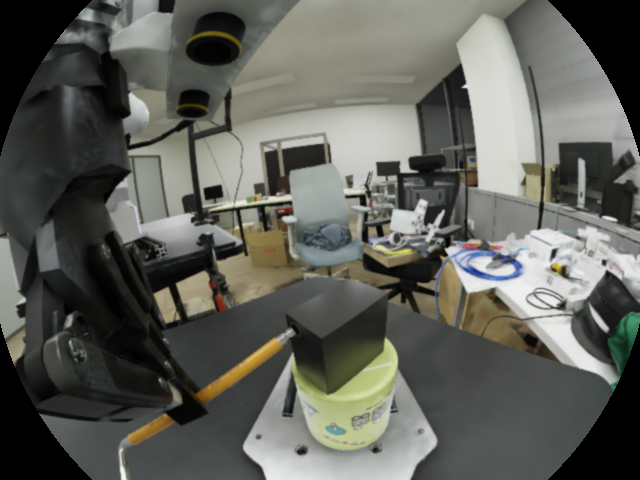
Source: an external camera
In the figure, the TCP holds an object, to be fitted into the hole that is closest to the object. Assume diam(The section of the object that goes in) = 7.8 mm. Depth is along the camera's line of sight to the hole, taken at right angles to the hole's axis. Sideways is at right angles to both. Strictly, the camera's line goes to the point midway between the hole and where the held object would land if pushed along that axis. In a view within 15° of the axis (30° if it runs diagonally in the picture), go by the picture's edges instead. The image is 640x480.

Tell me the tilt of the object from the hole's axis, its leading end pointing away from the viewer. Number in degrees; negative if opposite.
-15

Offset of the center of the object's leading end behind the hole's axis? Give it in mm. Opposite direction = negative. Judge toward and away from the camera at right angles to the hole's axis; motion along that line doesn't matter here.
-1.6

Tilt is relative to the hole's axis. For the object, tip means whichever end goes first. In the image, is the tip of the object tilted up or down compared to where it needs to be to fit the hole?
up

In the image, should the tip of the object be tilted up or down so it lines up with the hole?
down
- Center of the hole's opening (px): (295, 329)
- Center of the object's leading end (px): (293, 330)
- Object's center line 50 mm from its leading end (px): (229, 379)
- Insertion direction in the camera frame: [0.75, -0.25, 0.61]
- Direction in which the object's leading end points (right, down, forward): [0.73, -0.52, 0.44]
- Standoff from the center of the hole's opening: 2.0 mm
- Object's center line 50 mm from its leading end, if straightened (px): (218, 367)
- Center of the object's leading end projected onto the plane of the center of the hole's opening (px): (296, 329)
